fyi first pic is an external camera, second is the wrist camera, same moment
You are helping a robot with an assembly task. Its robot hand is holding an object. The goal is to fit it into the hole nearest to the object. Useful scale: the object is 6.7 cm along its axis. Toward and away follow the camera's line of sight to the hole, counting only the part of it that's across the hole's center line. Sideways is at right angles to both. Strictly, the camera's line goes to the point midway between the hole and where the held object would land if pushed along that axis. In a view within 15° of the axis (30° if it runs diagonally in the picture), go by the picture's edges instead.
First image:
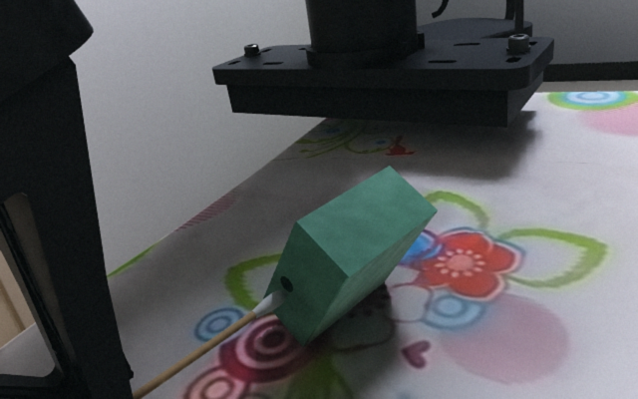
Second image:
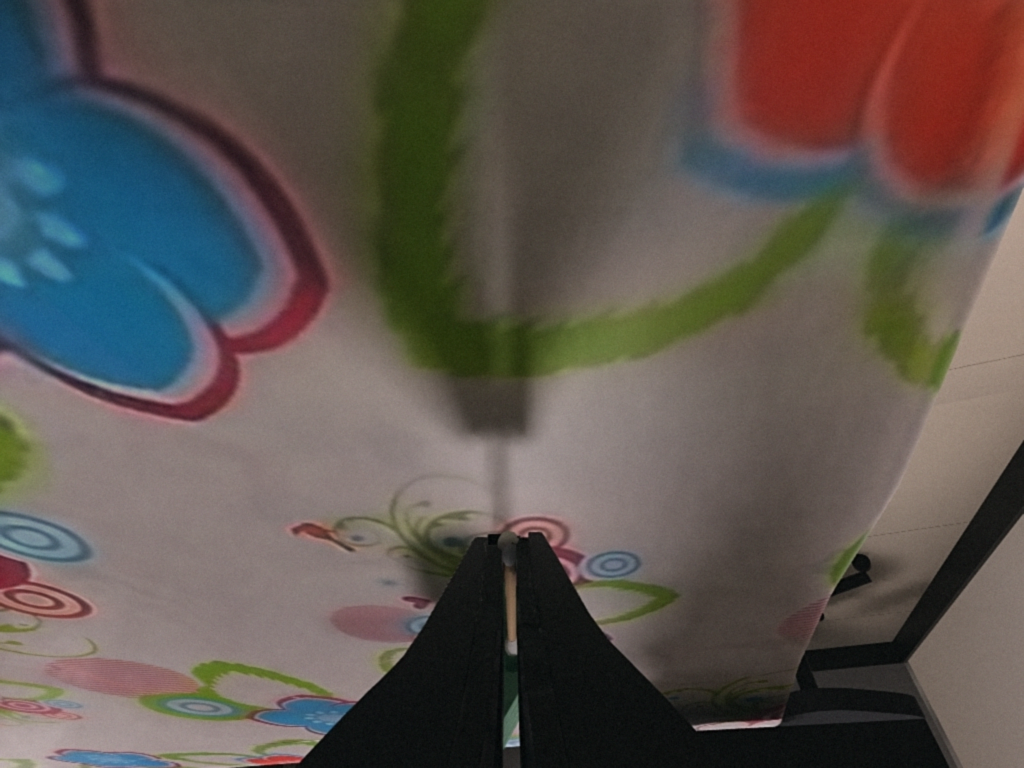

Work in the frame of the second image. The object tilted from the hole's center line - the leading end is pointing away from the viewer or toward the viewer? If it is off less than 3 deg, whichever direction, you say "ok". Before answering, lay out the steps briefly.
Leading end at [512, 651]
50 mm back along its center line: [510, 574]
If it were straight, that would be at [514, 569]
The difference has a component of 5.4 px toward the viewer
At about 4.95 px/mm, that's 5.4 / 4.95 = 1.1 mm
Its back end leans asin(1.1 / 50) = 1° that way, so its leading end points away from the viewer
Final answer: ok

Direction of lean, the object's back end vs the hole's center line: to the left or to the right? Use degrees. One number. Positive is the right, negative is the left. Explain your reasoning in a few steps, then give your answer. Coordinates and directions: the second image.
Leading end at [512, 651]
50 mm back along its center line: [510, 574]
If it were straight, that would be at [514, 569]
The difference has a component of 4.7 px to the left
At about 5.07 px/mm, that's 4.7 / 5.07 = 0.9 mm
Its back end leans asin(0.9 / 50) = 1° that way, so its leading end points to the right
Final answer: -1

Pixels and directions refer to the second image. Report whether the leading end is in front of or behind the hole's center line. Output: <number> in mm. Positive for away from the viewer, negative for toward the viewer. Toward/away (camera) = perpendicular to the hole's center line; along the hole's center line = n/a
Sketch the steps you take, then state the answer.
The second image: leading end at [512, 651], hole at [512, 661]
The first image: leading end at [286, 292], hole at [286, 284]
Let g be the gap along the axis, d the offset away from the second image's camera, and s the offset to the right in the second image
s ≈ 0.0 mm
In the second image it looks 2.5 mm out along the axis: 0.27 g + 0.96 d = 2.5
In the first image it looks 1.4 mm out along the axis: 0.88 g + 0.32 d + 0.35 s = 1.4
Solving: g = 0.7 mm, d = 2.4 mm
Final answer: +2.4
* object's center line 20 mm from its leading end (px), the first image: [230, 331]
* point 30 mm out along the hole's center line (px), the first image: [198, 345]
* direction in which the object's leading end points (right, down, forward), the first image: [0.68, -0.39, 0.62]
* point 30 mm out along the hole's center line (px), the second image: [513, 620]
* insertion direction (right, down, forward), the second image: [-0.01, 0.70, 0.71]
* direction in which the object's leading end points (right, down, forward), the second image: [0.01, 0.69, 0.73]
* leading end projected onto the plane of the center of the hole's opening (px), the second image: [512, 652]
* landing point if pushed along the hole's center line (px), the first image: [287, 291]

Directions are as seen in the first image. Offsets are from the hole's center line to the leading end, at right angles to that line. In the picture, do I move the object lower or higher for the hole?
Move it higher in the picture.

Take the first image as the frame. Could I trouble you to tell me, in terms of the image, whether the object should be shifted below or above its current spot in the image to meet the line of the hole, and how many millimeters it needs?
Above, 1.8 mm
